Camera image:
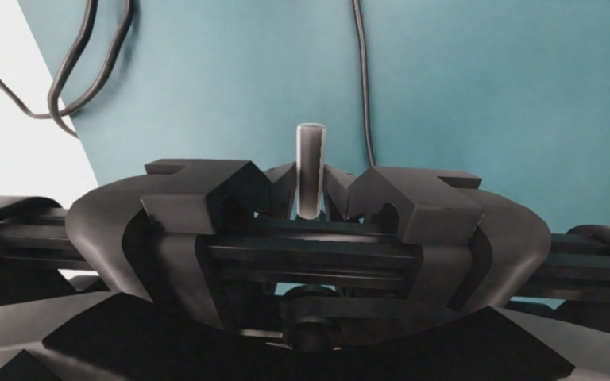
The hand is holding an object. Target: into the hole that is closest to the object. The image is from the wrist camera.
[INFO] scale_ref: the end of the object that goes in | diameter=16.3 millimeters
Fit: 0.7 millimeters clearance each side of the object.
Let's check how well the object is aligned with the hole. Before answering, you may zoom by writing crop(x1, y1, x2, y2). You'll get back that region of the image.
crop(240, 130, 380, 270)
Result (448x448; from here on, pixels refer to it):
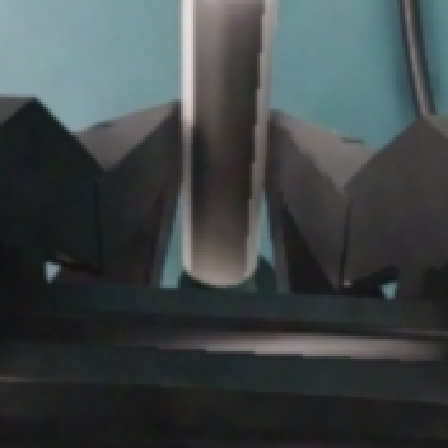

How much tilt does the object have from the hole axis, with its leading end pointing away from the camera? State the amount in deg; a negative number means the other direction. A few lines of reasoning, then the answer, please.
If it were straight, the object would be seen about 40° from end-on
It's seen about 53° from end-on
Its rear end leans 53 - 40 = 13° away from the camera, so its leading end points towards the camera
Answer: -13

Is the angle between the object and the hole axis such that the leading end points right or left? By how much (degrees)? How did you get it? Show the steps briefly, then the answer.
Leading end at (219, 266)
50 mm back along its center line: (231, 36)
If it were straight, that would be at (234, 62)
The difference has a component of 4.9 px left
At about 5.99 px/mm, that's 4.9 / 5.99 = 0.8 mm
Its rear end leans asin(0.8 / 50) = 1° that way, so its leading end points right
Answer: right, 1°

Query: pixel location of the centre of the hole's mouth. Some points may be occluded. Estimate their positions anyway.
(216, 286)

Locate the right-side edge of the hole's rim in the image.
(256, 289)

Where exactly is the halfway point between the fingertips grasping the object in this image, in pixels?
(224, 149)

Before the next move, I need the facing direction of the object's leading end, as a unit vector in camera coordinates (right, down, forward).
[-0.03, 0.87, 0.50]

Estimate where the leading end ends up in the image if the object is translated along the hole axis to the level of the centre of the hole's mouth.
(218, 285)

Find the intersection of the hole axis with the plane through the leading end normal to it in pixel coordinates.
(217, 267)
